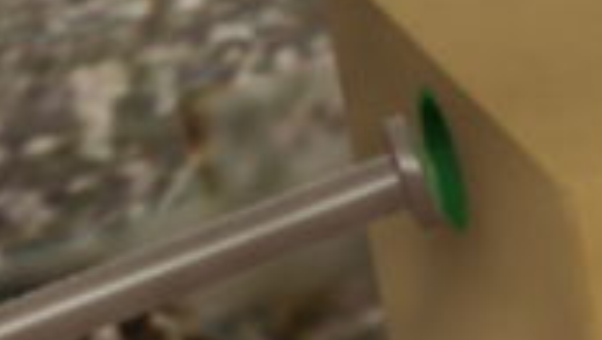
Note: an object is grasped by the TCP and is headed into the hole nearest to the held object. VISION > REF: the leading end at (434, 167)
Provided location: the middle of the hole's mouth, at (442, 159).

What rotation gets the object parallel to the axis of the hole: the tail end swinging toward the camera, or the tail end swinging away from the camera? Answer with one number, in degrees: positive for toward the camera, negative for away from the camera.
12

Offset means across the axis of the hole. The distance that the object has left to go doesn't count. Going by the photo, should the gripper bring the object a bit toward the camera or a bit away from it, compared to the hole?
A bit away from the camera, 2 mm.

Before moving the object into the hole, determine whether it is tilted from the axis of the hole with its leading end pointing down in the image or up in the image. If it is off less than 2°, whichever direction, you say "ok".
Up

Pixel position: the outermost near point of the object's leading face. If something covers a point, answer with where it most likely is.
(435, 168)

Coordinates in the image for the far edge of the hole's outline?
(429, 163)

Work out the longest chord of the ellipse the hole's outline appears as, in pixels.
129 px

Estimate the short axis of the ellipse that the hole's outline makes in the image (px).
26 px

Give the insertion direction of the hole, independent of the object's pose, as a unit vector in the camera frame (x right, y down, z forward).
[0.93, -0.22, 0.30]

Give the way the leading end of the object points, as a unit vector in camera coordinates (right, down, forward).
[0.93, -0.35, 0.12]

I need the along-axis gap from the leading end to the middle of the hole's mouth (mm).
1 mm

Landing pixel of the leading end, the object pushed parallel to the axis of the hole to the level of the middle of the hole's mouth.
(449, 163)

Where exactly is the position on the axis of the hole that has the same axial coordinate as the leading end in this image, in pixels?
(427, 163)
